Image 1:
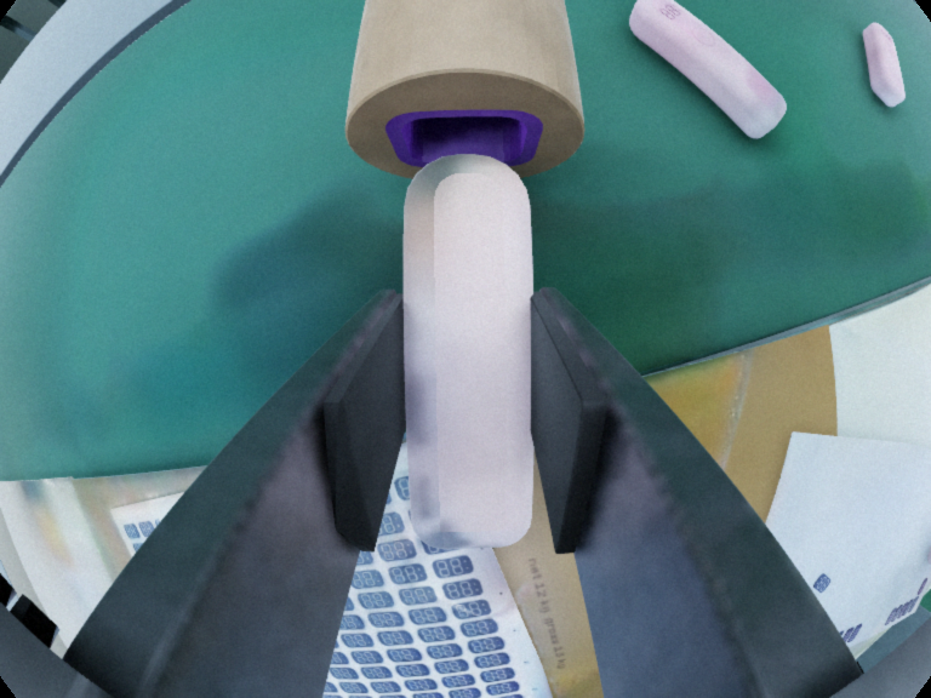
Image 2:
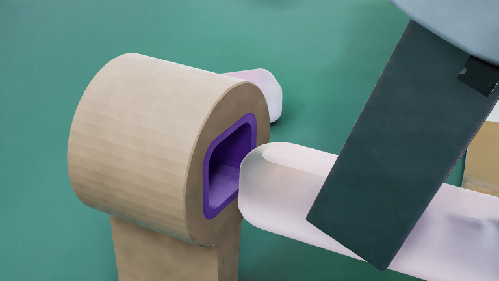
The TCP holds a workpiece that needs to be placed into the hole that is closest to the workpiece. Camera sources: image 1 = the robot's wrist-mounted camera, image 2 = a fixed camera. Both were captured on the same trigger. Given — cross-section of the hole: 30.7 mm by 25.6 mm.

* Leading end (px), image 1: (465, 166)
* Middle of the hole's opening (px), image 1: (464, 141)
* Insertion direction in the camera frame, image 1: [0.00, -1.00, -0.03]
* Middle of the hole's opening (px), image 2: (230, 165)
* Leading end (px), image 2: (245, 176)
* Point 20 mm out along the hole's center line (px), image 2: (280, 180)
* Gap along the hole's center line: 6 mm
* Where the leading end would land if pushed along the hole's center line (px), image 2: (230, 171)
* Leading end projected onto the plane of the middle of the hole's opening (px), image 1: (465, 146)
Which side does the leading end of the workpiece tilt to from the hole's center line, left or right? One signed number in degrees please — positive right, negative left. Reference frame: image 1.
-1
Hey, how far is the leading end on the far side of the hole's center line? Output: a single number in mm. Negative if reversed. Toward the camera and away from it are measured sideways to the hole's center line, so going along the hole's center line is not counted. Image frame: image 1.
3
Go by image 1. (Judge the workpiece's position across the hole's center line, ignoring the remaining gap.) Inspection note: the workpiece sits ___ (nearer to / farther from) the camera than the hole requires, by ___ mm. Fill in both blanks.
Farther from, 3 mm
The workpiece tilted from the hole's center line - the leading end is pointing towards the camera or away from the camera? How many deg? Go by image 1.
0 degrees
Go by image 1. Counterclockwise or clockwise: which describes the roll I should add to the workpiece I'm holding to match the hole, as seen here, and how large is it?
Counterclockwise, 4°.
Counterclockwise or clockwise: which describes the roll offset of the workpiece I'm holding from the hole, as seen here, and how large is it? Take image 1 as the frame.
Clockwise, 4°.
